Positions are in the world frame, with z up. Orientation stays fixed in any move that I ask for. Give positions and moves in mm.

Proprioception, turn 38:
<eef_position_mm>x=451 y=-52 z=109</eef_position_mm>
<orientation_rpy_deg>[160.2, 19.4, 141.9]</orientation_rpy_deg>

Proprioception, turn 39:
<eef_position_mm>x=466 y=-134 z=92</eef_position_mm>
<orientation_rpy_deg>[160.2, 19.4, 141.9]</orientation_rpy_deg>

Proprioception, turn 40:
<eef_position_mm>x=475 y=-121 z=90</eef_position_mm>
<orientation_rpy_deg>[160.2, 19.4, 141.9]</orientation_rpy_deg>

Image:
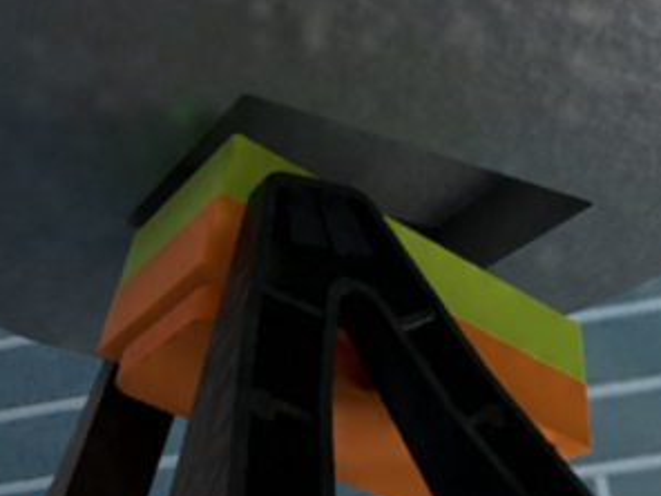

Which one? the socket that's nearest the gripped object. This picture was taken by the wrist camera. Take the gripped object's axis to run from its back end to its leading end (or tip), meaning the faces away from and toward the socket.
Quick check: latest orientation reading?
[160.2, 19.4, 141.9]
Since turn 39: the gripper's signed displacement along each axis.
x=9 y=13 z=-2
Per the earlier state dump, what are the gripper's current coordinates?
x=475 y=-121 z=90
